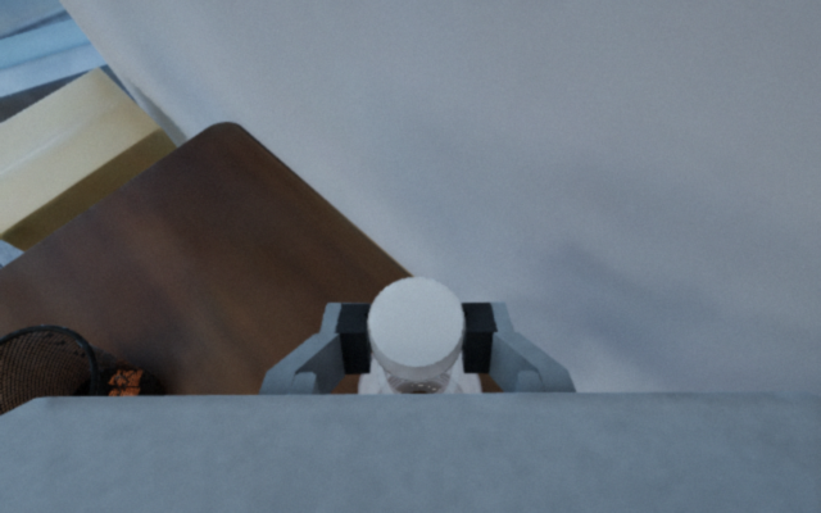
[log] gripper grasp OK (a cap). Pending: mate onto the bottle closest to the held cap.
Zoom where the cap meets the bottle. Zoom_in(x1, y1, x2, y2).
zoom_in(330, 260, 550, 480)
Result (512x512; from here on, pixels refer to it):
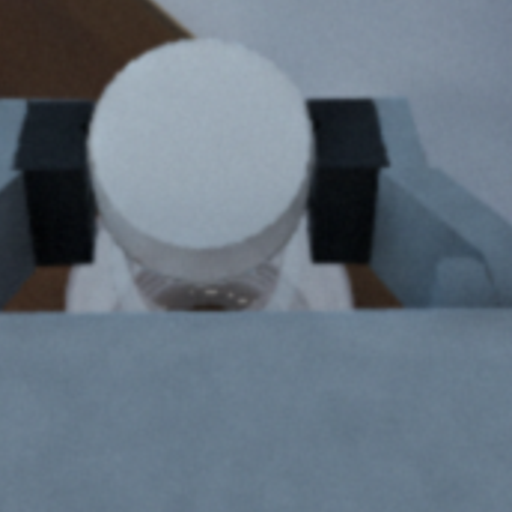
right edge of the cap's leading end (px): x=306, y=179
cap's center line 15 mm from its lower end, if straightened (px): x=199, y=148
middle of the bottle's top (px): x=205, y=254
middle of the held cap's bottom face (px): x=201, y=180
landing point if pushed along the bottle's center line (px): x=204, y=229
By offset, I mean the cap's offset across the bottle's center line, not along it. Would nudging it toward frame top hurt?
Yes
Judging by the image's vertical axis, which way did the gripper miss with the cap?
Up
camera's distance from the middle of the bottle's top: 18.4 cm
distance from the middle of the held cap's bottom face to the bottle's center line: 4.4 mm
